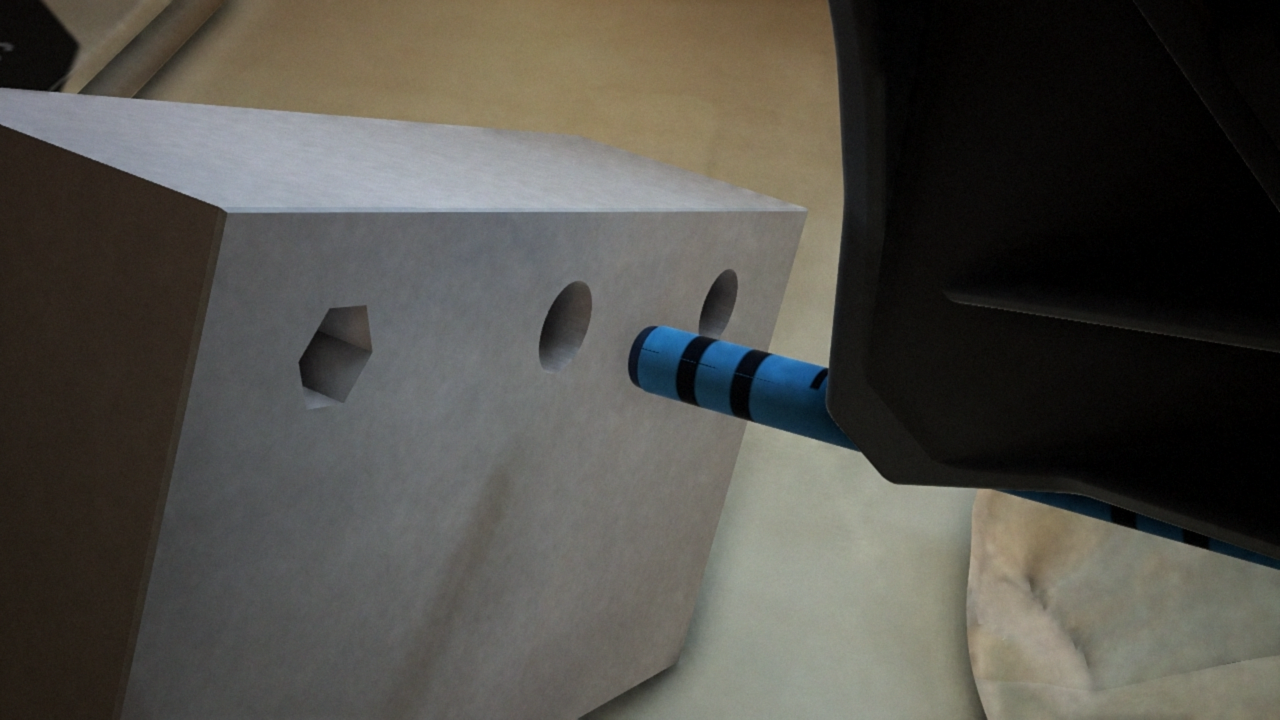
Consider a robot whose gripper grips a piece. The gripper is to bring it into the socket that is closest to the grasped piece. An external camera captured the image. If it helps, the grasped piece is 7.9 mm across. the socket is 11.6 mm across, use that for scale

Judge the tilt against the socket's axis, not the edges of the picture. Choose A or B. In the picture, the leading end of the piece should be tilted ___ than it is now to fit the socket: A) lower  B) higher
B

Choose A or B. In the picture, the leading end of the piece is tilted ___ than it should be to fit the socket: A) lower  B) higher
A

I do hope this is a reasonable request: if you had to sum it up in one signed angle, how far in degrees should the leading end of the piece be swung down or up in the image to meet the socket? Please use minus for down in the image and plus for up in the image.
+5°

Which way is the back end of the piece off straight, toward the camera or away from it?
Toward the camera, by 7°.

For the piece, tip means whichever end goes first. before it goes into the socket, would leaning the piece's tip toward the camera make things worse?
no

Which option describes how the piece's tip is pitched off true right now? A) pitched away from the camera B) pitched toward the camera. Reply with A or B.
A
